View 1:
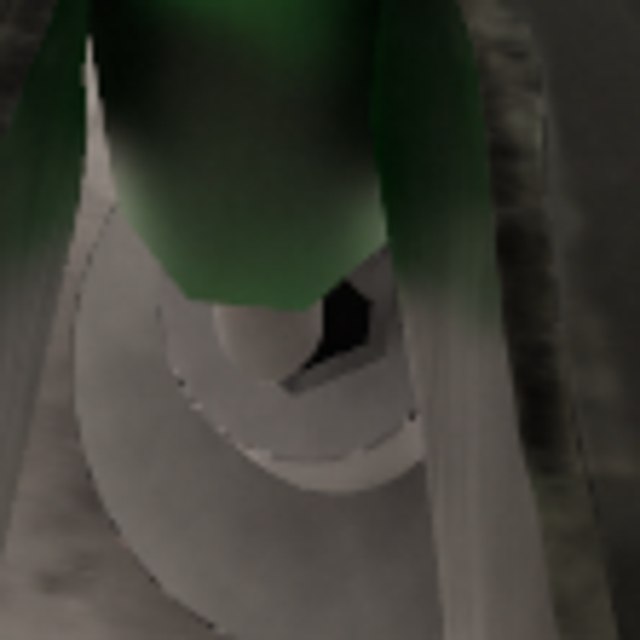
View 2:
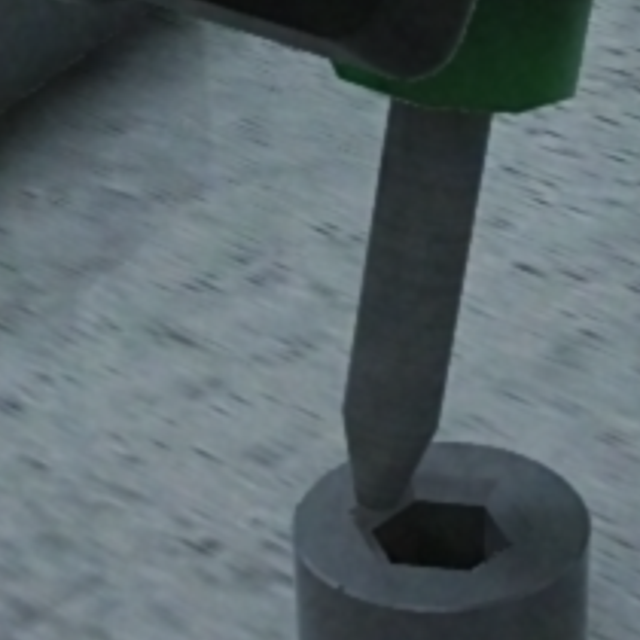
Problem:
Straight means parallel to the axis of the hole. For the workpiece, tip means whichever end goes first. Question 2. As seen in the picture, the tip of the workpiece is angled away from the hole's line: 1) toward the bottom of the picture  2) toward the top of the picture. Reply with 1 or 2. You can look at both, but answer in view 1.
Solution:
1
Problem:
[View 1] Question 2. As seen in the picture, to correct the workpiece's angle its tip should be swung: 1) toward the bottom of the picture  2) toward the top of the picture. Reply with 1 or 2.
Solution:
2
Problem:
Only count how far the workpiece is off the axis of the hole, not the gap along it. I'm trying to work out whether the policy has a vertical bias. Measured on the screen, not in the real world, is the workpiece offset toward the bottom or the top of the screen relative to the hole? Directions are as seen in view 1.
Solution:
Bottom
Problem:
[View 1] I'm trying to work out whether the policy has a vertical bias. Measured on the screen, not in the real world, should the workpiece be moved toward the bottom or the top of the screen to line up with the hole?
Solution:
Top
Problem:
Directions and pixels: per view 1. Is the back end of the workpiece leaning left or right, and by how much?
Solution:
Right, 3.6°
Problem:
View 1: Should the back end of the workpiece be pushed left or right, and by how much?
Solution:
Left, 3.6°
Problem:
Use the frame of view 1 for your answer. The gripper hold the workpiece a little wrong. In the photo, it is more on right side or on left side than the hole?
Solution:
Left side
